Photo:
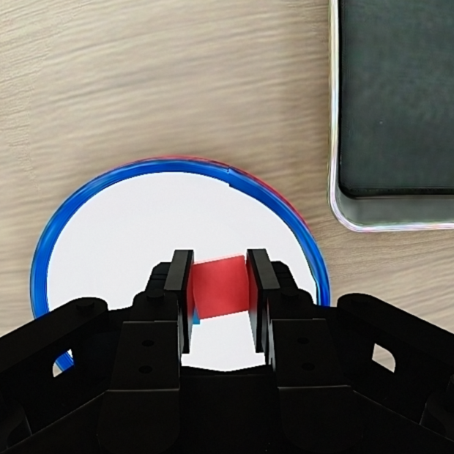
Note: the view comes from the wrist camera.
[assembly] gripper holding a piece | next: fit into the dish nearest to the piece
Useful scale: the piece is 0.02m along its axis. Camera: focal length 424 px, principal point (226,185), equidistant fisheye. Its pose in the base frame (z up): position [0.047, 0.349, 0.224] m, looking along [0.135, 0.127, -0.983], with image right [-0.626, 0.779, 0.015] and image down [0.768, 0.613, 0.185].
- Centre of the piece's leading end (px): (220,281)
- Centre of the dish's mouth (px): (175,315)
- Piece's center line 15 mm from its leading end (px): (221,286)
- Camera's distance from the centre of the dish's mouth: 19.7 cm
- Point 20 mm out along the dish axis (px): (171,338)
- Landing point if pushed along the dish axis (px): (220,265)

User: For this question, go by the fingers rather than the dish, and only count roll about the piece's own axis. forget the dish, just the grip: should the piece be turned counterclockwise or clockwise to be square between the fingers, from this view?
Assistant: clockwise

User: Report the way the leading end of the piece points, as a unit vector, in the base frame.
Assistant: [0.23, 0.19, -0.95]

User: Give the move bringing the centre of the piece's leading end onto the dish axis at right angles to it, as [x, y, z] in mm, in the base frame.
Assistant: [32.5, -0.4, 0.0]

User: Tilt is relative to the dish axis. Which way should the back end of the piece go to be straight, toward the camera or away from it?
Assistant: Away from the camera, by 17°.

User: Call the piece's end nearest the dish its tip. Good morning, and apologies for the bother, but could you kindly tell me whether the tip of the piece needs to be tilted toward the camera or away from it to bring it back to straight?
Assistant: Toward

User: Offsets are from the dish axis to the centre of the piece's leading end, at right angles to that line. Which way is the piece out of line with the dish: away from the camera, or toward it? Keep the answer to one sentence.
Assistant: It is out of line toward the camera.

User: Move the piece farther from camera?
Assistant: Yes

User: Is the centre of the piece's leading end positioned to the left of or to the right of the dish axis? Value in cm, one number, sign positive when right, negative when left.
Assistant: 1.74

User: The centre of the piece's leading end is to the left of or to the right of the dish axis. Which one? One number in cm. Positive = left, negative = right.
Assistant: -1.74

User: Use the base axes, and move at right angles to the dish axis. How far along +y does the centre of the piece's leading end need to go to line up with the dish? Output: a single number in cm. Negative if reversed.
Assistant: -0.04
